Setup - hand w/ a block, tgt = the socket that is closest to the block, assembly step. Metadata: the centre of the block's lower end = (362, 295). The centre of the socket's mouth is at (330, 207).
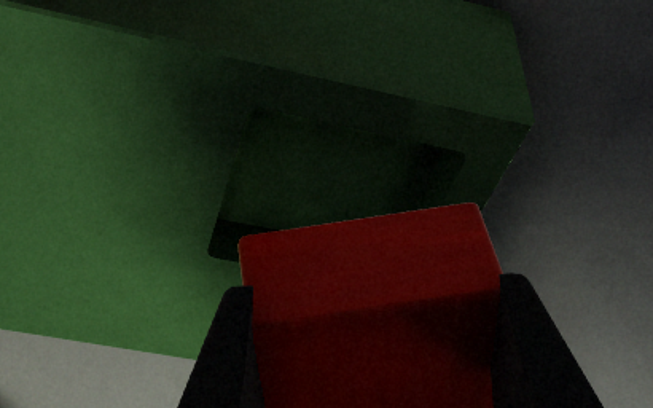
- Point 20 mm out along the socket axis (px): (331, 304)
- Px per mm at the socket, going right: 6.2
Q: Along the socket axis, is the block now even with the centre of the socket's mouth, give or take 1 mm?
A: No
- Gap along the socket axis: 23.7 mm
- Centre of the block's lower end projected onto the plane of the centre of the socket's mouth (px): (357, 178)
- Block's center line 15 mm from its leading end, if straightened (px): (365, 385)
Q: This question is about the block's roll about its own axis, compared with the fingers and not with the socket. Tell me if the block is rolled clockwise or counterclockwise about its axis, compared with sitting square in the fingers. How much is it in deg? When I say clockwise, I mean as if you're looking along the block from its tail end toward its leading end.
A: Counterclockwise, 1°
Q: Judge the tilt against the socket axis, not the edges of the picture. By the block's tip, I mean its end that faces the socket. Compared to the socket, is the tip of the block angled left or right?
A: Left.
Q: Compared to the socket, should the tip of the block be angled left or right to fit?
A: Right.
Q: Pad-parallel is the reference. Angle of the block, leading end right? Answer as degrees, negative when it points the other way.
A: -8
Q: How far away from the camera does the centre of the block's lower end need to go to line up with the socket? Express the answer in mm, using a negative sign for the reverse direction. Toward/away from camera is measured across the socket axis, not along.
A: 6.5
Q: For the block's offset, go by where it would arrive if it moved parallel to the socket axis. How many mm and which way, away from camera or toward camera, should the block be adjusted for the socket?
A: 6.5 mm away from the camera.
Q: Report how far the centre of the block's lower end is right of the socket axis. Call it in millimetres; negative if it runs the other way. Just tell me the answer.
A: 4.4
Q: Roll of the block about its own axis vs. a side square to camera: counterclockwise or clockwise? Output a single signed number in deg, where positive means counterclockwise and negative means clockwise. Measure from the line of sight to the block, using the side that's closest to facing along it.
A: -6
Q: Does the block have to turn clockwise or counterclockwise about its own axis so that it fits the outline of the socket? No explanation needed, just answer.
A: Clockwise
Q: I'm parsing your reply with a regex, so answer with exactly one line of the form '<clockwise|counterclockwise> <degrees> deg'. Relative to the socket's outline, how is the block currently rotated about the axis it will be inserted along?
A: counterclockwise 20 deg
